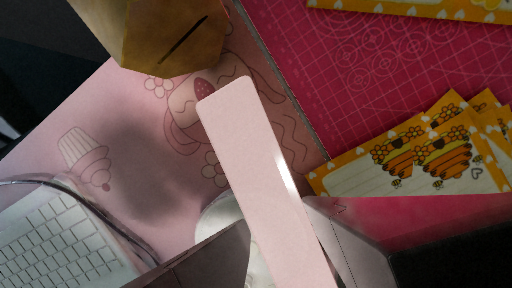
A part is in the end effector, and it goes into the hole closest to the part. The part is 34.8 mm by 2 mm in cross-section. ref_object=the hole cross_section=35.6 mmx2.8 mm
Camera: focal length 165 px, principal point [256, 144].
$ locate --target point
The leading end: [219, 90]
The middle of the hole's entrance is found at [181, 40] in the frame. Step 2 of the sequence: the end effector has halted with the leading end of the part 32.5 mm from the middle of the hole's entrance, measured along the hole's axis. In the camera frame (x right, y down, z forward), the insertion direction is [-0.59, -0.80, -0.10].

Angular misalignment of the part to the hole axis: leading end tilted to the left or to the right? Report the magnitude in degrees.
14 degrees right
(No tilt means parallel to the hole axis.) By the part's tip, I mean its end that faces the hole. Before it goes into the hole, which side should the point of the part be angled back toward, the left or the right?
It should be angled back toward the left.
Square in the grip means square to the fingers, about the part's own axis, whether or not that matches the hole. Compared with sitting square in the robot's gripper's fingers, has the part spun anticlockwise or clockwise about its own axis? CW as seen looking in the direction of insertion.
anticlockwise
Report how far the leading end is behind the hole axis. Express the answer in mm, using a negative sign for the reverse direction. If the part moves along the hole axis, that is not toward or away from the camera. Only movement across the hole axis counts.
-6
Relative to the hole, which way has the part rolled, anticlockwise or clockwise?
anticlockwise
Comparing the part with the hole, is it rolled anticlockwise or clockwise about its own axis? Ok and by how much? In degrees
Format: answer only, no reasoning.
12 degrees anticlockwise
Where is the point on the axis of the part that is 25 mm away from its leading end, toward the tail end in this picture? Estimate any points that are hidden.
[239, 136]
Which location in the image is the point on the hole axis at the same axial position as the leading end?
[220, 93]
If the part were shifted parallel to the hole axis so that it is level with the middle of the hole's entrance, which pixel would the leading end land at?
[177, 34]
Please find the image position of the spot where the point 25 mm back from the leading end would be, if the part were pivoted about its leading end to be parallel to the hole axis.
[249, 130]
